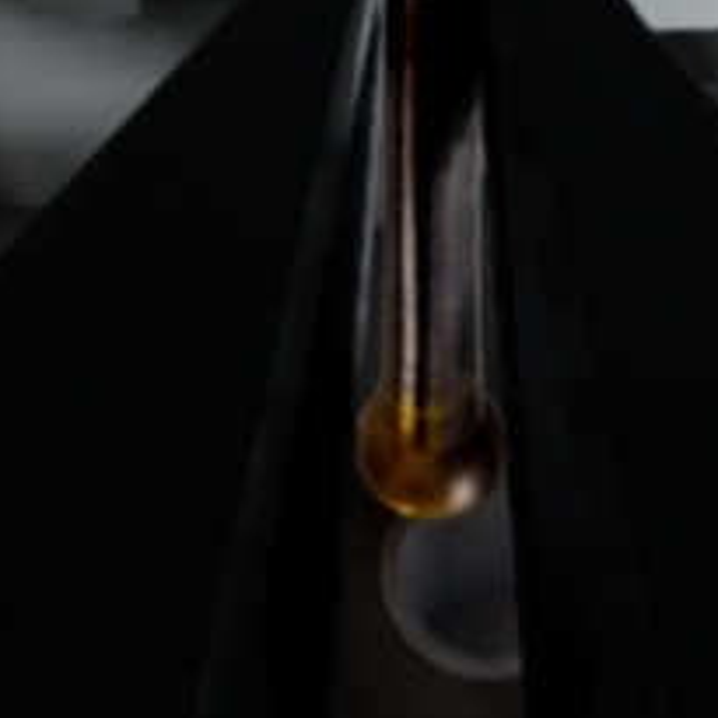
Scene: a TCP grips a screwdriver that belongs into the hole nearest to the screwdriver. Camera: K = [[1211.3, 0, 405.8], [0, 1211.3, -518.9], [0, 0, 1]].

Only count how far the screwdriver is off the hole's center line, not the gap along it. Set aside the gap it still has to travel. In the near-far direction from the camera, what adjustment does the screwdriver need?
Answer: Move it nearer the camera.

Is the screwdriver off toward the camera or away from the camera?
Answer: away from the camera

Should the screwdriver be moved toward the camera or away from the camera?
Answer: toward the camera

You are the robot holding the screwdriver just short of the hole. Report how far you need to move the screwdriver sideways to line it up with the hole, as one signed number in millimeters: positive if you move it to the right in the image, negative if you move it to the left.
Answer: +4.7 mm

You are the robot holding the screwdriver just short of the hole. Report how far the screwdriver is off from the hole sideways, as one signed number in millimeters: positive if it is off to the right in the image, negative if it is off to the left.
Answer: -4.7 mm

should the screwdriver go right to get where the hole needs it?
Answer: yes
